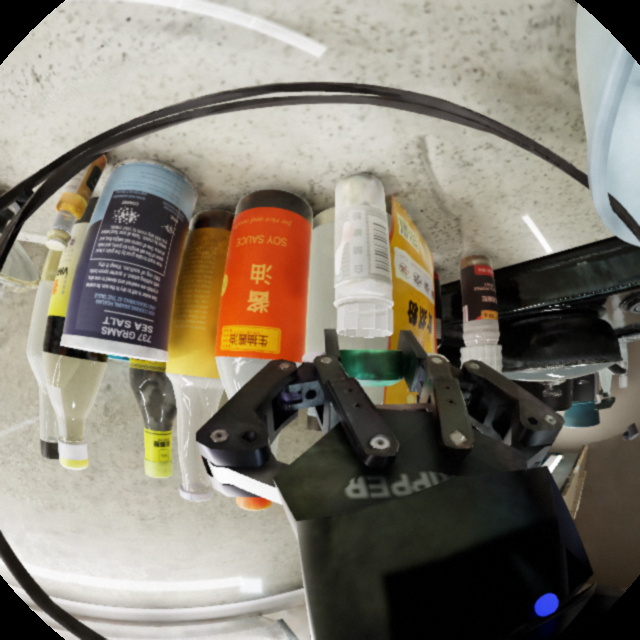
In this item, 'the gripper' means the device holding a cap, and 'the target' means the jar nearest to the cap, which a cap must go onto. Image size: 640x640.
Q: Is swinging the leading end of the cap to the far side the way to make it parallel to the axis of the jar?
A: Yes

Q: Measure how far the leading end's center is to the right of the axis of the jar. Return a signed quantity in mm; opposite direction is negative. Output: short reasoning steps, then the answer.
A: Leading end at (368, 350), jar at (364, 333)
Gap along the axis ≈ 11.9 mm
Pushed straight on, it lands at (368, 330)
Its miss has a component of 4.5 px right
Scale that way ≈ 1.64 px/mm
Offset = 4.5 / 1.64 = 2.7 mm
So: 2.7

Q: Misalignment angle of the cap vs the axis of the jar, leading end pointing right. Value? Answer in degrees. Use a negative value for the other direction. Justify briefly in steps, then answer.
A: Leading end at (368, 350)
10 mm back along its center line: (368, 367)
If it were straight, that would be at (368, 367)
The difference has a component of 0.2 px right
At about 1.71 px/mm, that's 0.2 / 1.71 = 0.1 mm
Its back end leans asin(0.1 / 10) = 1° that way, so its leading end points left
So: -1

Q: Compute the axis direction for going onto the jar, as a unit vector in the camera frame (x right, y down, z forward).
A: [0.05, -0.98, 0.21]
